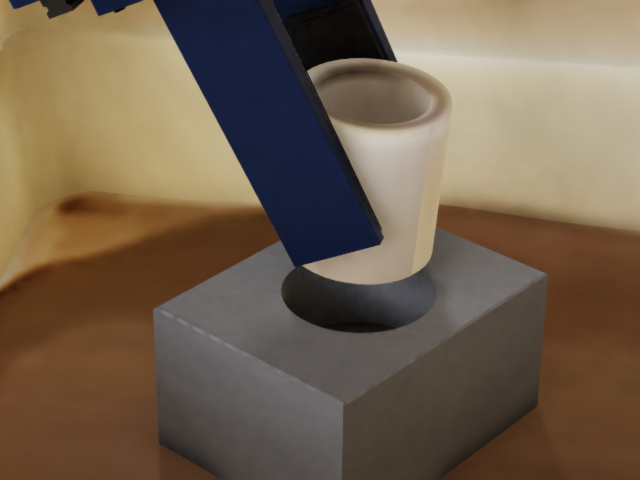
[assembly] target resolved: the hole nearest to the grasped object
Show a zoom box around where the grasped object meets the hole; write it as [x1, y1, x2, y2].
[200, 0, 540, 340]
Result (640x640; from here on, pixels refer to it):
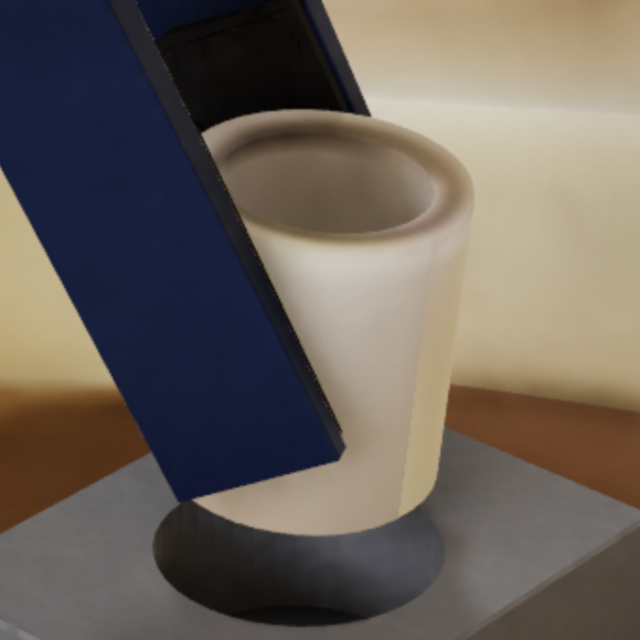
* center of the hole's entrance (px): [298, 547]
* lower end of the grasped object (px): [296, 459]
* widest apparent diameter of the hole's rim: 291 px
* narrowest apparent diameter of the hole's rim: 152 px
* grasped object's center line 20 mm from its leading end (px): [309, 344]
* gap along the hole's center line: 9 mm
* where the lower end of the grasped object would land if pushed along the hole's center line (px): [295, 509]
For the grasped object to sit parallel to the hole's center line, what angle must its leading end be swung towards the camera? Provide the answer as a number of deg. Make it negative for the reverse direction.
2
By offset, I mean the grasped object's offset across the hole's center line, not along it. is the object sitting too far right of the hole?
no
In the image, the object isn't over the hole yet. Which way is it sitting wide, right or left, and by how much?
Left, 1 mm
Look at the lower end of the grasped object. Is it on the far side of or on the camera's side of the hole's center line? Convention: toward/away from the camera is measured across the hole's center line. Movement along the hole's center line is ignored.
far side
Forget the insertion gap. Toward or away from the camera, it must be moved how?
Toward the camera
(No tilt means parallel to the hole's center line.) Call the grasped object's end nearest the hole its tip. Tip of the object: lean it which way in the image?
Right
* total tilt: 5°
